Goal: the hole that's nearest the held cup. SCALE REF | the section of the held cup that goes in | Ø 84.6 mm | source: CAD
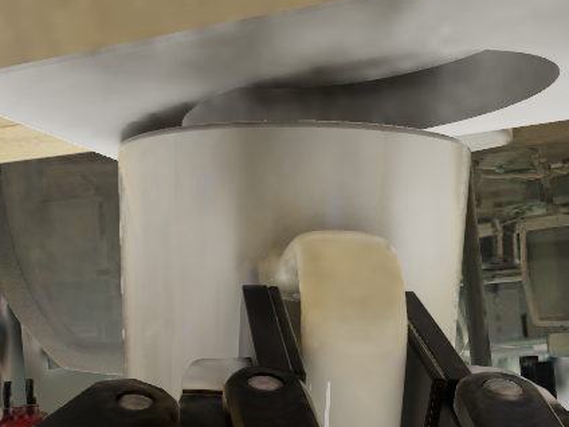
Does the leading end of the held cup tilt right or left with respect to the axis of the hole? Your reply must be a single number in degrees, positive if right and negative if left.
+7
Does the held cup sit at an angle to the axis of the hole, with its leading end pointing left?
no
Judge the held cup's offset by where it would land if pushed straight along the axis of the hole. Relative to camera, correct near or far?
Near
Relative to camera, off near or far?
Far
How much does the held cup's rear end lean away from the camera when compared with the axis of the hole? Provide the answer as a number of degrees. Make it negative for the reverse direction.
+1
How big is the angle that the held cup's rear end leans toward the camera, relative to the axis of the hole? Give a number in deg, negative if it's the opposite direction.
-1
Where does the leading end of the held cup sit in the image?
[289, 150]
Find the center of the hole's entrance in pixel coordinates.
[361, 106]
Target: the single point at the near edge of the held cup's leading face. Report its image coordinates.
[276, 118]
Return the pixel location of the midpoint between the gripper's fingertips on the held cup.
[322, 336]
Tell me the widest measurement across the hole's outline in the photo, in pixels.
381 px
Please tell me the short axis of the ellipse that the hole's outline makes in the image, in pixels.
80 px
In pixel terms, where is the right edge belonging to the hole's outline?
[557, 81]
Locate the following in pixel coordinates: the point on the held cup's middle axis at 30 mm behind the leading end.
[285, 273]
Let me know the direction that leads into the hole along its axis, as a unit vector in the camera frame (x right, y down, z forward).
[-0.09, -1.00, 0.05]
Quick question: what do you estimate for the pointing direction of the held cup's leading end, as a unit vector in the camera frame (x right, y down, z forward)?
[0.03, -1.00, 0.01]
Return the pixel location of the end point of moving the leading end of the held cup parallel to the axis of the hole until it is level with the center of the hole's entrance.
[286, 121]
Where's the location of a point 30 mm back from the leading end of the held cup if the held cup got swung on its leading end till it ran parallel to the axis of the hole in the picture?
[300, 272]
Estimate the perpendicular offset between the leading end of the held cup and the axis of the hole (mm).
18.8 mm
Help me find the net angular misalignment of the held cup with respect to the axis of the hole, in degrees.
7 degrees
